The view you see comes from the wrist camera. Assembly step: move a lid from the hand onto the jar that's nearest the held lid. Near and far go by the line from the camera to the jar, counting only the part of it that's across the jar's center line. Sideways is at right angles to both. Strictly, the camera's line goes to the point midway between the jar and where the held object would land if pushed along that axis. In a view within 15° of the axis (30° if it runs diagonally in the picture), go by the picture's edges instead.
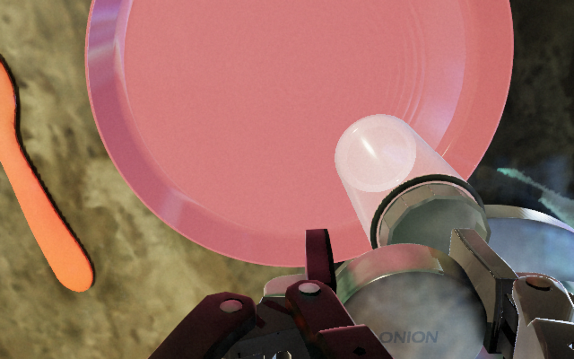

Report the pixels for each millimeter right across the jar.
2.9
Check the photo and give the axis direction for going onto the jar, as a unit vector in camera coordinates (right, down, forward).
[-0.09, -0.40, 0.91]
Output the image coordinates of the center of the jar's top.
[438, 242]
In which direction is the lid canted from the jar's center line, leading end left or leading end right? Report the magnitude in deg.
right, 5 degrees
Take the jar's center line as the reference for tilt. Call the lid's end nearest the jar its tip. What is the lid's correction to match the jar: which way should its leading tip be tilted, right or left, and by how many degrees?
Left, 5 degrees
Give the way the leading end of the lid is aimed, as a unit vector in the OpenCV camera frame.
[-0.01, -0.41, 0.91]
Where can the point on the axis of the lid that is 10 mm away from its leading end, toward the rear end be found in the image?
[405, 329]
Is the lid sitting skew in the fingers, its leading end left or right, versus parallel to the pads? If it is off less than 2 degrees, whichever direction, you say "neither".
neither
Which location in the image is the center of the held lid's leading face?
[398, 306]
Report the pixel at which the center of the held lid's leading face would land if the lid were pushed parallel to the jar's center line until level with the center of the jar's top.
[374, 253]
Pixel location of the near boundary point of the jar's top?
[415, 202]
